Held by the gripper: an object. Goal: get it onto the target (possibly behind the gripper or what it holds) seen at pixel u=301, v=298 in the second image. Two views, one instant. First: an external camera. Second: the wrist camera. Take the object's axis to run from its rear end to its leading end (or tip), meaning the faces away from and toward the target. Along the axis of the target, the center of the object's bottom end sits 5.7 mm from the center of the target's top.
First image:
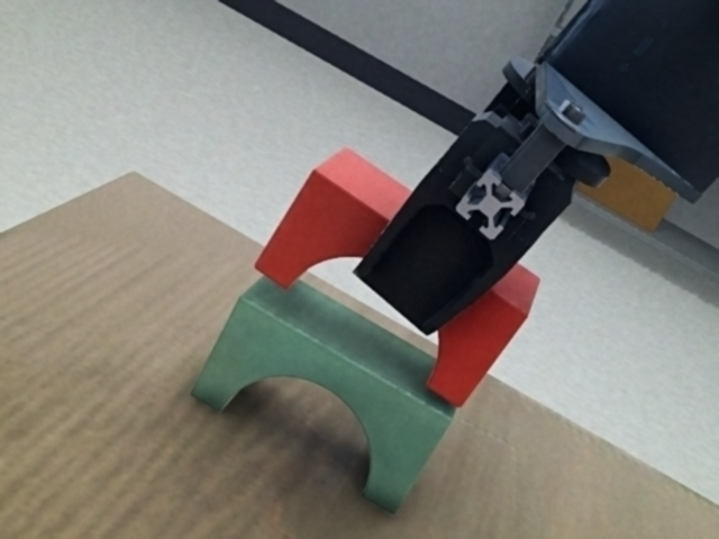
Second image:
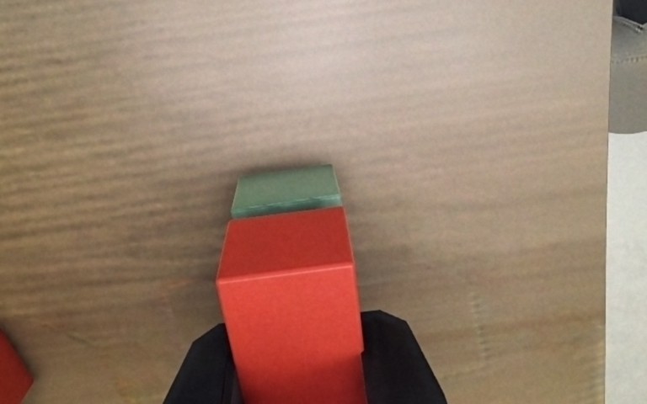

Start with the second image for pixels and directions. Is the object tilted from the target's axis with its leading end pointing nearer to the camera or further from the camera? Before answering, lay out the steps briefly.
If it were straight, the object would be seen about 30° from end-on
It's seen about 35° from end-on
Its rear end leans 35 - 30 = 5° further from the camera, so its leading end points nearer to the camera
=> nearer
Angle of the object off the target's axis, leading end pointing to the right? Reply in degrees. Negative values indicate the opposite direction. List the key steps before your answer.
Leading end at (301, 308)
20 mm back along its center line: (302, 354)
If it were straight, that would be at (303, 349)
The difference has a component of 1.4 px to the left
At about 4.06 px/mm, that's 1.4 / 4.06 = 0.3 mm
Its rear end leans asin(0.3 / 20) = 1° that way, so its leading end points to the right
=> 1
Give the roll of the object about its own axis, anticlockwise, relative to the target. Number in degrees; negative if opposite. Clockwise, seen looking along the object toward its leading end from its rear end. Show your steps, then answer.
Across its leading end, its midline runs from (247, 315) to (355, 301)
Matched to the target, that would run from (248, 315) to (355, 301)
So it's rolled about 0°
=> 0
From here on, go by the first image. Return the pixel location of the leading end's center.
(369, 319)
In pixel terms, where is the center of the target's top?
(359, 337)
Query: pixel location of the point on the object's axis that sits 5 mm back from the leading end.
(379, 303)
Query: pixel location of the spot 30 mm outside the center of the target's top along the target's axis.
(414, 237)
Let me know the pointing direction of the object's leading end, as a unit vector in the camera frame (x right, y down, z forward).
[-0.51, 0.78, 0.36]
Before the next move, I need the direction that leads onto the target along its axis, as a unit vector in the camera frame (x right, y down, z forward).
[-0.45, 0.83, 0.33]
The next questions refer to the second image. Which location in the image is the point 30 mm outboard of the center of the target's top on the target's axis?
(304, 359)
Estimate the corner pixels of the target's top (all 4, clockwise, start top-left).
(229, 208), (341, 192), (365, 377), (265, 391)
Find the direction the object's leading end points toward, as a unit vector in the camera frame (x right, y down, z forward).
[-0.05, -0.42, 0.91]
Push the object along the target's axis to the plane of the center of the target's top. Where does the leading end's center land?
(300, 298)
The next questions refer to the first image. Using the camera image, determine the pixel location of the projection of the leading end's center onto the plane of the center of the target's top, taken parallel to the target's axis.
(359, 337)
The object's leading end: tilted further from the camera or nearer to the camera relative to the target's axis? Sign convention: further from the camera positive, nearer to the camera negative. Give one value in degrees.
2
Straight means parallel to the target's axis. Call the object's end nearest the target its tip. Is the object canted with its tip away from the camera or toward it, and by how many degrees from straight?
Tip away from the camera, 2°
